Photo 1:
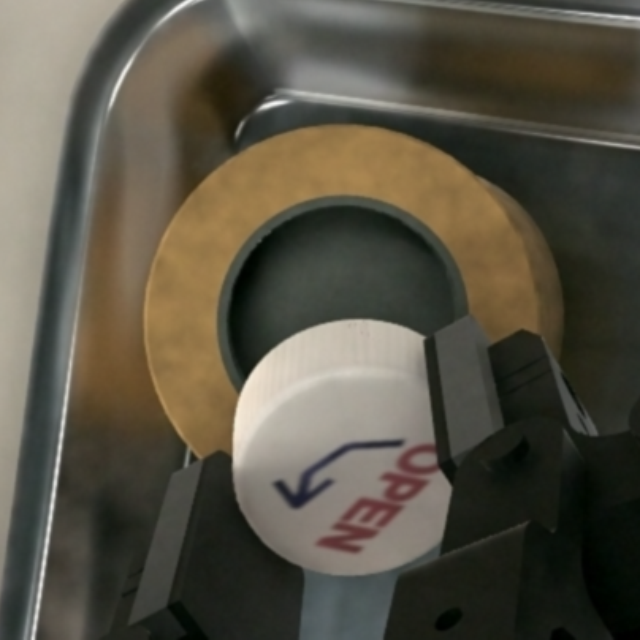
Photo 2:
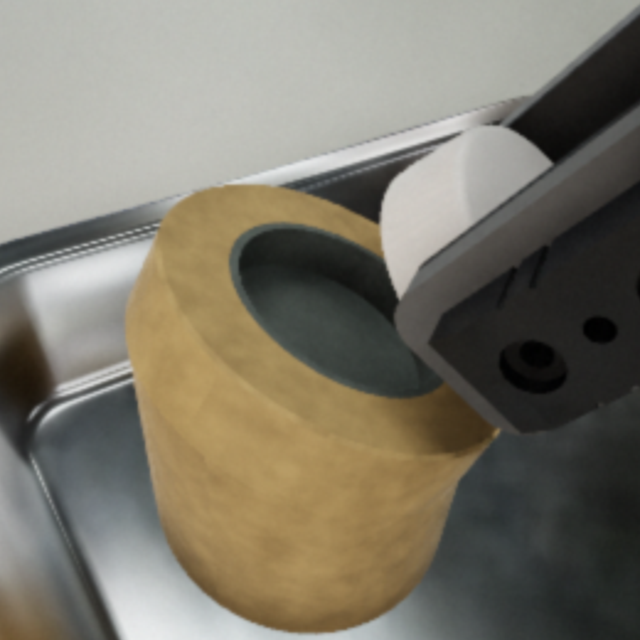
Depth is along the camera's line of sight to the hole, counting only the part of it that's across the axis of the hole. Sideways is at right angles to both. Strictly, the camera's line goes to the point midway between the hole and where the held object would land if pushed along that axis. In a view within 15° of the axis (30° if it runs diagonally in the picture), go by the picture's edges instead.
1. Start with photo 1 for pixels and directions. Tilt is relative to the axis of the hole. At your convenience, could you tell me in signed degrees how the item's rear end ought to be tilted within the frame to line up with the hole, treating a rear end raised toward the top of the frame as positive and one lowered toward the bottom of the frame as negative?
+24°
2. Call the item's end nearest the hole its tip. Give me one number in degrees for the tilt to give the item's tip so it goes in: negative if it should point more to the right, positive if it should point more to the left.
-2°
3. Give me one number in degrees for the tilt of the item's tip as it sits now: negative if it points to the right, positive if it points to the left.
+2°
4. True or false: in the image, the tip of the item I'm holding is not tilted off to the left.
False
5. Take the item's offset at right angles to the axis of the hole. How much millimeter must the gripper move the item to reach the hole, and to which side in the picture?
1.0 mm to the left
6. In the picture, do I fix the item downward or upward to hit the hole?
Fix it upward in the picture.
